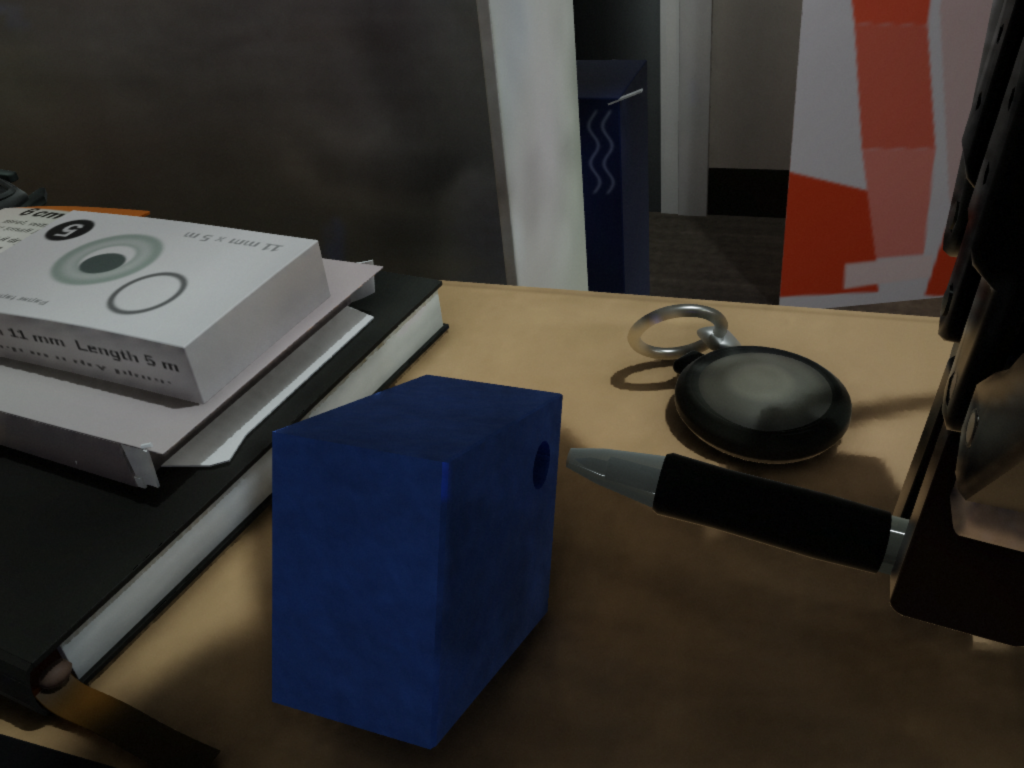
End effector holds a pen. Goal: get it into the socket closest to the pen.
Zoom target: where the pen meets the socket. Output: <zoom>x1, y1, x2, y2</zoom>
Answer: <zoom>480, 310, 770, 600</zoom>
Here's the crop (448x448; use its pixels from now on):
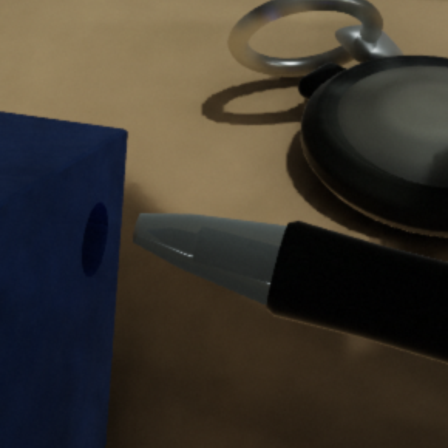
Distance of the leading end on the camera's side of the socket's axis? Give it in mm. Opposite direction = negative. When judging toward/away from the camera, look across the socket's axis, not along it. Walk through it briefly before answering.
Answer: Leading end at [137, 227], socket at [95, 239]
Gap along the axis ≈ 2.5 mm
Pushed straight in, it lands at [117, 224]
Its miss has a component of 19.3 px farther from the camera
Scale that way ≈ 2.58 px/mm
Offset = 19.3 / 2.58 = 7.5 mm
=> -7.5
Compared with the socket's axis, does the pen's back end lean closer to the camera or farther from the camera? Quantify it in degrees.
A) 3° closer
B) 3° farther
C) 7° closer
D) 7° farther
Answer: D
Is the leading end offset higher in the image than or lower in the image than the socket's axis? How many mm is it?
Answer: Higher, 2.2 mm
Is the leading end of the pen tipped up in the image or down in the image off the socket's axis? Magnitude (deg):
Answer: Up, 5°
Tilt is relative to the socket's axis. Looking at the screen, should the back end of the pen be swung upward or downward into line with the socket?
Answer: upward
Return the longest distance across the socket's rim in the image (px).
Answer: 77 px
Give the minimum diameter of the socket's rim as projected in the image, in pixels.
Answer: 23 px
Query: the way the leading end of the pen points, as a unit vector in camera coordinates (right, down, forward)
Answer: [-0.94, -0.24, 0.24]
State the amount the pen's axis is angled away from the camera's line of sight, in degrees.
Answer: 81°
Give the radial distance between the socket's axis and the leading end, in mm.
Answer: 7.8 mm
